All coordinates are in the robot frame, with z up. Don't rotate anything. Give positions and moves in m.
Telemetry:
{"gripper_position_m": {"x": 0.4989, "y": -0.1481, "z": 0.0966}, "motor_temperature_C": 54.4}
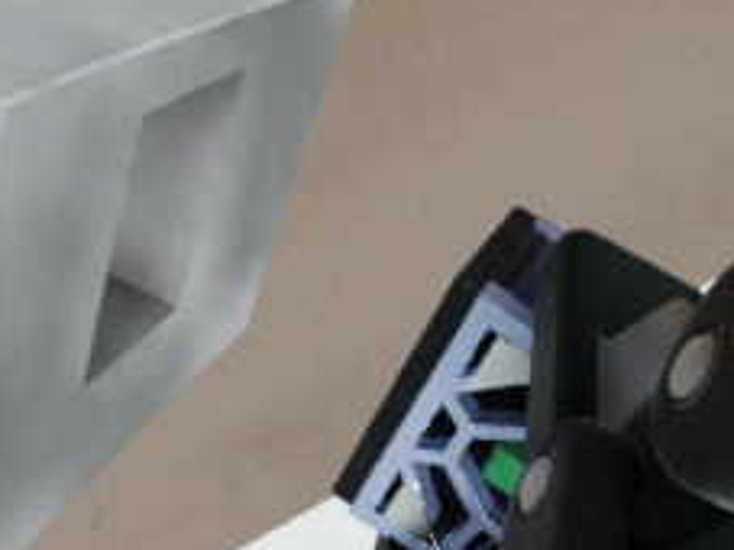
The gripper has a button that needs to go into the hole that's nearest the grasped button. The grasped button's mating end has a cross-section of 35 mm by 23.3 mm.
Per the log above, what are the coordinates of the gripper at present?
{"x": 0.4989, "y": -0.1481, "z": 0.0966}
